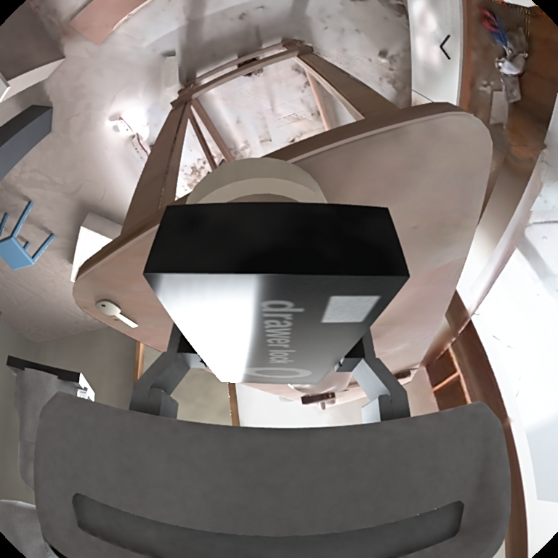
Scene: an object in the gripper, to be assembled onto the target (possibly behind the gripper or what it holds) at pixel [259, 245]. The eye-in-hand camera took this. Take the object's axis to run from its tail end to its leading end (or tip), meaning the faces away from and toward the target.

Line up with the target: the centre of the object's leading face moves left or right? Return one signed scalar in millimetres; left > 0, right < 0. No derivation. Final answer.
-1.4
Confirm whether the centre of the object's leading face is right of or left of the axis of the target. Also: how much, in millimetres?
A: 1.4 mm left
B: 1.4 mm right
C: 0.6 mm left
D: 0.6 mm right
A
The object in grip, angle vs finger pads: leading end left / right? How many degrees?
left, 0.3°
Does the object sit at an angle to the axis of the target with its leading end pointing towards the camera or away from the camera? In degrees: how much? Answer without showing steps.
towards, 4.7°
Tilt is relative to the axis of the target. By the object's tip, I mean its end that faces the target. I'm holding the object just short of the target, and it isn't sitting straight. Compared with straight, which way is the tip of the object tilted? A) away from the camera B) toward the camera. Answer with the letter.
B
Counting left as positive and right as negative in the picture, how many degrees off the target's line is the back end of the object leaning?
9.4°
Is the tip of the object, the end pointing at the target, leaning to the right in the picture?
Yes
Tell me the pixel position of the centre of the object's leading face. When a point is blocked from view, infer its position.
[267, 322]
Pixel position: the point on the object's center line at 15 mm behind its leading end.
[266, 353]
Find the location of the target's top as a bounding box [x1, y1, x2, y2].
[179, 178, 334, 290]
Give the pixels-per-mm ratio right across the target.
1.7
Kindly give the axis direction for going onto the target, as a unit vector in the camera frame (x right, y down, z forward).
[-0.15, -0.80, 0.58]
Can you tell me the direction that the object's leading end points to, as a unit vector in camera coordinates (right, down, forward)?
[0.01, -0.86, 0.52]
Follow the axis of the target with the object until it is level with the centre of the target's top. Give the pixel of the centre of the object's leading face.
[256, 245]
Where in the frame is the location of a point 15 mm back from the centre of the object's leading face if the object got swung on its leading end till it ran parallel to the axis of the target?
[272, 351]
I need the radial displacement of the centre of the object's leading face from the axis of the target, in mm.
1.7 mm
